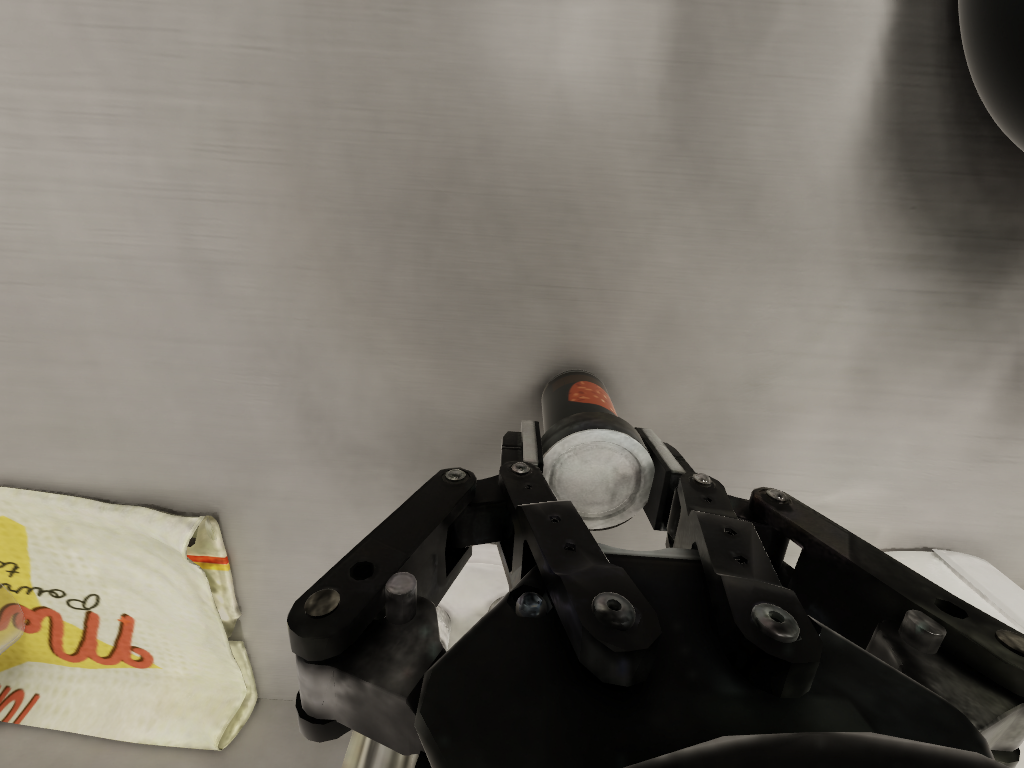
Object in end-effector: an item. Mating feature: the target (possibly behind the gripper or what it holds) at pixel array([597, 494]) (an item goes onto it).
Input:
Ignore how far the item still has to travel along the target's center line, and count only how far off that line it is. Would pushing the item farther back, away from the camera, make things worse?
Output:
No

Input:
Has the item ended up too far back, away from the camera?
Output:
No

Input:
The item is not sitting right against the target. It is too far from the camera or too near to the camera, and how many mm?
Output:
Too near to the camera, by 26.6 mm.
